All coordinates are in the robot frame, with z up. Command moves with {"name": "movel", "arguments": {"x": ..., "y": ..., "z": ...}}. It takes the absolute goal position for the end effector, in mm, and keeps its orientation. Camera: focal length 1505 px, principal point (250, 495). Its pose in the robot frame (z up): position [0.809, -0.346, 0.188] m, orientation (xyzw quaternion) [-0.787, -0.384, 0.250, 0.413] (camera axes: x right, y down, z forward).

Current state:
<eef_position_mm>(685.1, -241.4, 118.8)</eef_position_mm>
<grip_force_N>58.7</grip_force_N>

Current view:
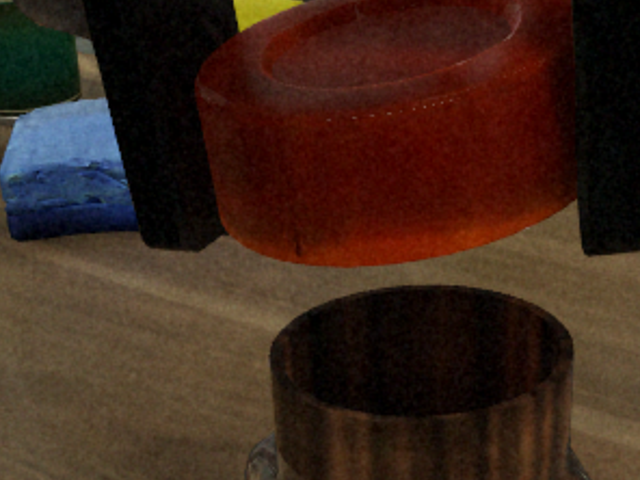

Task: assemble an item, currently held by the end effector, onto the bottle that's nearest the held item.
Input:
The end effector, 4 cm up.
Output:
{"name": "movel", "arguments": {"x": 685.1, "y": -241.4, "z": 158.8}}
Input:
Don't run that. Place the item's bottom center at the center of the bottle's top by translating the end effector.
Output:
{"name": "movel", "arguments": {"x": 684.3, "y": -239.8, "z": 96.1}}
